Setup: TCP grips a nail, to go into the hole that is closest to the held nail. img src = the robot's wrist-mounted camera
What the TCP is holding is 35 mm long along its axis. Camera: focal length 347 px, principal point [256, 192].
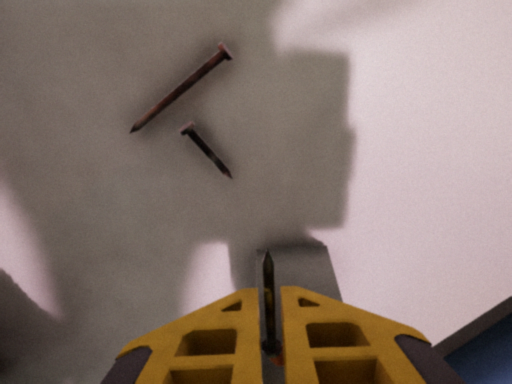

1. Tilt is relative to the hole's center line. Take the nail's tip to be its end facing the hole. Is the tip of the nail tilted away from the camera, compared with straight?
No
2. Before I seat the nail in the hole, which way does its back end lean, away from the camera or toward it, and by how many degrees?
Away from the camera, by 4.0 degrees.
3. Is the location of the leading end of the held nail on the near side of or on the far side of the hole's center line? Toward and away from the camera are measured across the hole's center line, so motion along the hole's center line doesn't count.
Near side
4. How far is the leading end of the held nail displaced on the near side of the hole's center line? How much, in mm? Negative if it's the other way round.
1.9
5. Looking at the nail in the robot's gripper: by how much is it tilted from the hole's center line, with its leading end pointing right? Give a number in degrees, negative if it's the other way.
-1.3
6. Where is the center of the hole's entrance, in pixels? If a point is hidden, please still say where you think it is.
[281, 355]
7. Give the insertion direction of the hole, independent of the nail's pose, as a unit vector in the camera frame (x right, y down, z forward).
[0.07, 0.86, 0.50]
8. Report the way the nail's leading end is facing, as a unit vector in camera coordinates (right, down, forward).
[0.05, 0.90, 0.44]
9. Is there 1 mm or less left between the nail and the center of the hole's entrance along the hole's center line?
No
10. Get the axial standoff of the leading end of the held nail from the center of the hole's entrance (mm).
5.6 mm
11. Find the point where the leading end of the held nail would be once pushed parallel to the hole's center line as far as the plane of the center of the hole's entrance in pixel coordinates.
[272, 361]
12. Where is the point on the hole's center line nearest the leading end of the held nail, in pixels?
[280, 343]
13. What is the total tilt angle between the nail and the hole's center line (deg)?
4.2 degrees
